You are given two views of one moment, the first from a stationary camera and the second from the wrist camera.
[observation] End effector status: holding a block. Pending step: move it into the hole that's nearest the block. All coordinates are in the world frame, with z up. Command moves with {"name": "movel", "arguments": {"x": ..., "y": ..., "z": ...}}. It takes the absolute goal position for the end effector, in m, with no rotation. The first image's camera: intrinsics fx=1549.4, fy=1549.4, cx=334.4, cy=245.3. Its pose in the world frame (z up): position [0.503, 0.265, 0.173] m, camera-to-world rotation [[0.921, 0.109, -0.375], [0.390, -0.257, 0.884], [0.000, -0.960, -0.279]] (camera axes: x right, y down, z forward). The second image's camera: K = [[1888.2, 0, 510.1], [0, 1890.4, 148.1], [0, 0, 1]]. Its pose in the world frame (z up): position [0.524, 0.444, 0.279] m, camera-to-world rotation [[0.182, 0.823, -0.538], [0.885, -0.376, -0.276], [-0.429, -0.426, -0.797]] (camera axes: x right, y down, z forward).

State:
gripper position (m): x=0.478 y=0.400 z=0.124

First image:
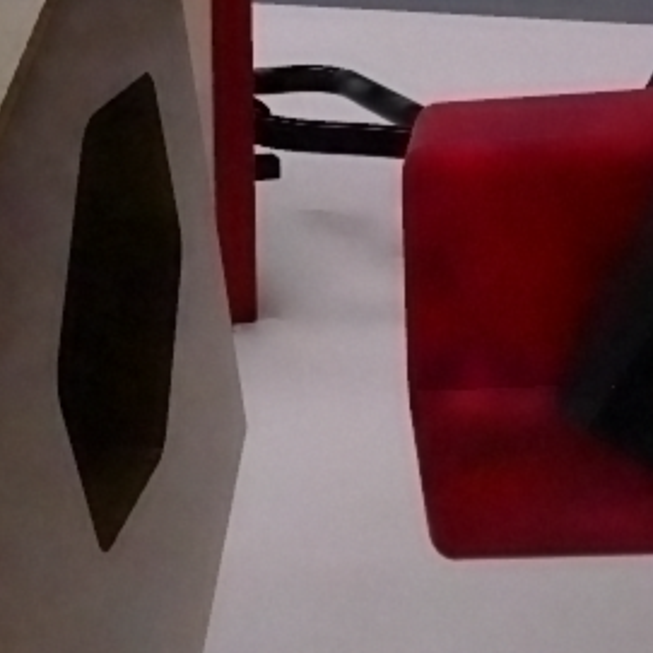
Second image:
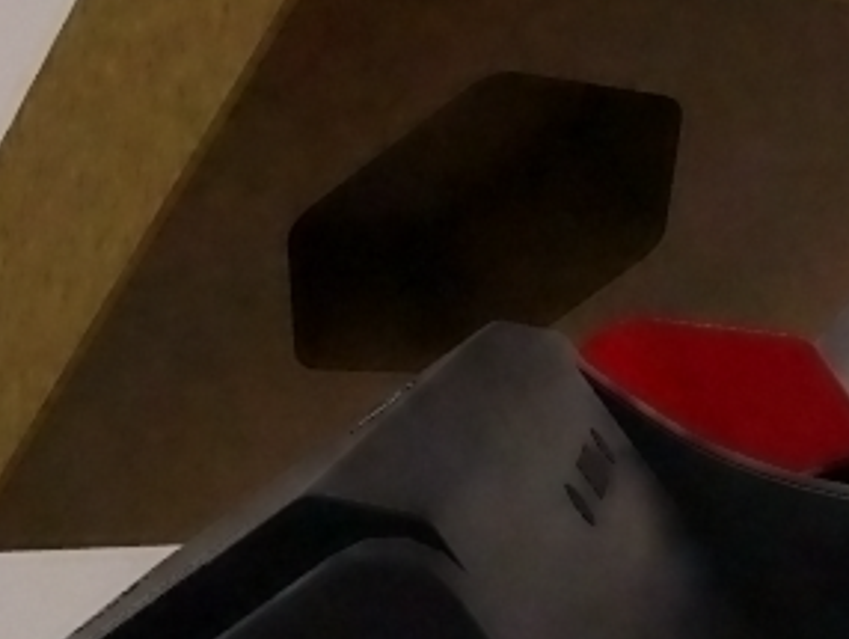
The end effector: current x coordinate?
0.478 m

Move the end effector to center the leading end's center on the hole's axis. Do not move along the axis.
{"name": "movel", "arguments": {"x": 0.478, "y": 0.401, "z": 0.125}}
